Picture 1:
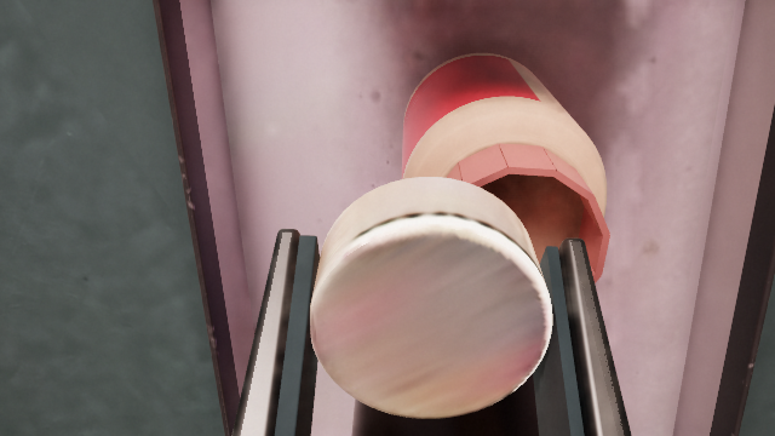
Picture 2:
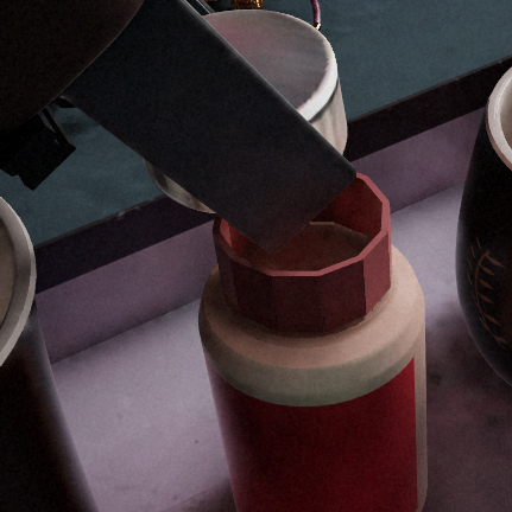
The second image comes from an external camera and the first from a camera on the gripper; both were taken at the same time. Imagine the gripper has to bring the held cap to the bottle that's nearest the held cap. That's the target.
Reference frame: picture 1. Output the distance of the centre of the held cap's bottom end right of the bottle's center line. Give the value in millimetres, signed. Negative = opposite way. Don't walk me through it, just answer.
-18.6
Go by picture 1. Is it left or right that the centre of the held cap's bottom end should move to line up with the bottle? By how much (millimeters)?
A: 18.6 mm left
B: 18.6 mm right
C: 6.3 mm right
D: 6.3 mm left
B
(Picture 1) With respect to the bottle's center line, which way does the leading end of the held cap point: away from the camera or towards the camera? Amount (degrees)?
Towards, 5°
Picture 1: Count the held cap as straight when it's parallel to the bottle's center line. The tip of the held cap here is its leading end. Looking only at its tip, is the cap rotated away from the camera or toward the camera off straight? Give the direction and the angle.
Toward the camera, 5°
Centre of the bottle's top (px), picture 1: (520, 250)
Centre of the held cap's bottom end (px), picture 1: (426, 270)
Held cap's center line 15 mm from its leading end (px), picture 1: (429, 318)
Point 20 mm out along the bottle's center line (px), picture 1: (538, 301)
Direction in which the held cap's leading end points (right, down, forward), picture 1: [0.02, -0.48, 0.88]
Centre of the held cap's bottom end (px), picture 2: (247, 146)
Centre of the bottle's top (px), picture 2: (301, 216)
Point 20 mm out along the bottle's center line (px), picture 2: (292, 134)
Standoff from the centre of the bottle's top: 6.0 mm
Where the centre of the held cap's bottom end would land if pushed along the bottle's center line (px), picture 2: (250, 169)
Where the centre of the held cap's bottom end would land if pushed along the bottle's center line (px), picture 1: (425, 256)
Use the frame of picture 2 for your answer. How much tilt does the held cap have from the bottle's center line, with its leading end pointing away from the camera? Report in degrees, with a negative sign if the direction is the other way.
3
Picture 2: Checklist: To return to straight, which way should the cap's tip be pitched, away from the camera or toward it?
The tip should be pitched 3° toward the camera.
